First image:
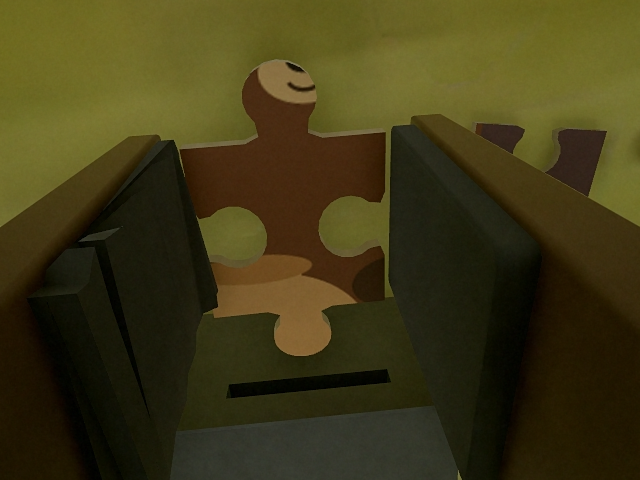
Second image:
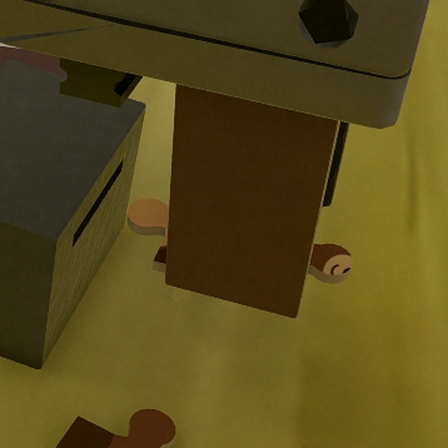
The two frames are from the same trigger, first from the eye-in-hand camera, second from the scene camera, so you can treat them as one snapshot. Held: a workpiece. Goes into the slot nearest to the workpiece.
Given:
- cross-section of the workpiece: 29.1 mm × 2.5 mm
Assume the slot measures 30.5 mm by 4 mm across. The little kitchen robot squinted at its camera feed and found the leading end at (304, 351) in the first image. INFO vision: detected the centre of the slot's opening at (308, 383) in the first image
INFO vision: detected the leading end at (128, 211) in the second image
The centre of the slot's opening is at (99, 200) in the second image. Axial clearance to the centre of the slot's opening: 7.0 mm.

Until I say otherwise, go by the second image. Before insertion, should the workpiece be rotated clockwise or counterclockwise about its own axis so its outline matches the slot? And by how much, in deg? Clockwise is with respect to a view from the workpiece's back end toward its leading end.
1° clockwise
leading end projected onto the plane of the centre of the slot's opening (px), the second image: (99, 201)
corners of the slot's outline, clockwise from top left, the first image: (228, 384), (387, 368), (391, 382), (226, 398)
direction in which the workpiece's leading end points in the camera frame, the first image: [0.06, 0.88, 0.46]
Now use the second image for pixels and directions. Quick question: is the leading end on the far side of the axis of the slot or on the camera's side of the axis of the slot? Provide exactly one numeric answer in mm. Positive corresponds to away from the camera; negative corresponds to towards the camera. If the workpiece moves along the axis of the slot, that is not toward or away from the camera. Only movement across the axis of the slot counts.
0.4
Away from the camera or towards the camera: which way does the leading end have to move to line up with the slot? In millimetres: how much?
0.4 mm towards
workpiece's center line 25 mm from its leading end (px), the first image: (292, 229)
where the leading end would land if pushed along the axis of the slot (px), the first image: (307, 382)
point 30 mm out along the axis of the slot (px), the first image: (293, 235)
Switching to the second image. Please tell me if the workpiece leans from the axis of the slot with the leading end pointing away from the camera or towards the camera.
away
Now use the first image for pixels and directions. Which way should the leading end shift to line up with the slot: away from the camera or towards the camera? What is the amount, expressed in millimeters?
0.3 mm towards
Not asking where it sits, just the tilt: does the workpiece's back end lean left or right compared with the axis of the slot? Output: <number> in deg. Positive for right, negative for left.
0
